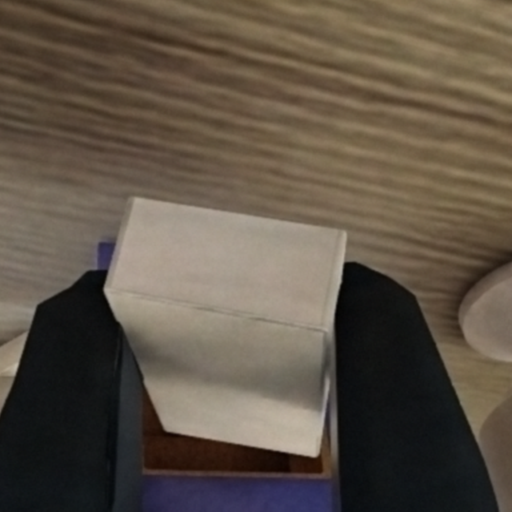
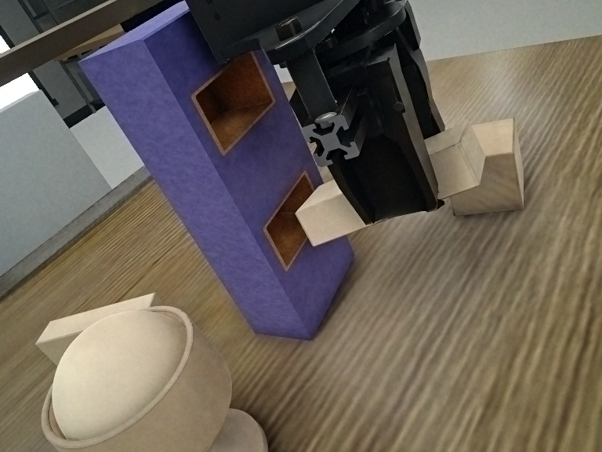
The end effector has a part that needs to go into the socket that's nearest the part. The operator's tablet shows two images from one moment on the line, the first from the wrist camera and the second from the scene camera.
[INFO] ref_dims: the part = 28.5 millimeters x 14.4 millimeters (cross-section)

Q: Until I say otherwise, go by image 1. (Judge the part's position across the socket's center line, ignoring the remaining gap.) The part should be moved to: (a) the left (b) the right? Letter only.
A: a
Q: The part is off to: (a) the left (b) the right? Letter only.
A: b
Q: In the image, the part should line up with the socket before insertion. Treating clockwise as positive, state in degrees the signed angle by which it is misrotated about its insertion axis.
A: +14°
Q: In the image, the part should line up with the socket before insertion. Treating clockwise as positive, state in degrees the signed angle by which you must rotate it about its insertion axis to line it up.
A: -14°
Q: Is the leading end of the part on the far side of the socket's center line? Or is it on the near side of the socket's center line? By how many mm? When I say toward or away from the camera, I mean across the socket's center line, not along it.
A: 2 mm to the near side
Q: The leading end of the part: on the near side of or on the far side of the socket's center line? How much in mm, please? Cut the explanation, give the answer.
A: 2 mm to the near side
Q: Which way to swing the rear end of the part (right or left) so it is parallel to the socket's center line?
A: right
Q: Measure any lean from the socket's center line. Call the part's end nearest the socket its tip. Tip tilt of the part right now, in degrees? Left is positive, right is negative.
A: -8°
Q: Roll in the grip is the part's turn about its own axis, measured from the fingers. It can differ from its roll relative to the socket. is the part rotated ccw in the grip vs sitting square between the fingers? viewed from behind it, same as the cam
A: no
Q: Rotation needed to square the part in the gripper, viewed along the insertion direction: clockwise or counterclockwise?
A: Counterclockwise
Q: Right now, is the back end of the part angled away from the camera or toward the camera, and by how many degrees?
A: Toward the camera, 16 degrees
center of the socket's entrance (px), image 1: (230, 423)
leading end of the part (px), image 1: (245, 407)
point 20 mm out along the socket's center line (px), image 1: (249, 367)
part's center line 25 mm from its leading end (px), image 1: (239, 358)
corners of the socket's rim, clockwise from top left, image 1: (142, 375), (311, 382), (324, 474), (142, 469)
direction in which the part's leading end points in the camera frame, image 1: [0.09, 0.48, 0.87]
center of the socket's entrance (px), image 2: (296, 219)
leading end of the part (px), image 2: (315, 215)
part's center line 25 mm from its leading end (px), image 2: (374, 191)
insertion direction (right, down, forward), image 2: [-0.83, 0.02, 0.56]
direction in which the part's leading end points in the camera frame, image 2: [-0.80, 0.32, 0.50]
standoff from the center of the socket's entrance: 10 mm
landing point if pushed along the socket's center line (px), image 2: (293, 216)
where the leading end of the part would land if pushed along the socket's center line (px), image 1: (236, 434)
